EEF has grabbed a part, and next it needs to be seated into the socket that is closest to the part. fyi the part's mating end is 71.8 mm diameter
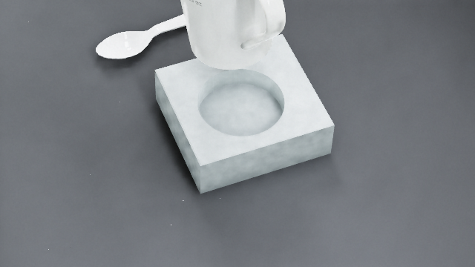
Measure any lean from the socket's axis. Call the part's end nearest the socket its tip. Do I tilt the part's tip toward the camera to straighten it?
No.
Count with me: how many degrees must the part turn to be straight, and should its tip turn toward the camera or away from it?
4 degrees, away from the camera.
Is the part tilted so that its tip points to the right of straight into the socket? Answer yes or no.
yes
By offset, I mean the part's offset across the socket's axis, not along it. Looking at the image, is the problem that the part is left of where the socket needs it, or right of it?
It's left of it.
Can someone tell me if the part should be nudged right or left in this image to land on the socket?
It should be nudged right.
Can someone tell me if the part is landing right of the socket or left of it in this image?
It's landing left of it.
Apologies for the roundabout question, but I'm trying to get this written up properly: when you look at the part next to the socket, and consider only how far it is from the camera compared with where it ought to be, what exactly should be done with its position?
Move it closer to the camera
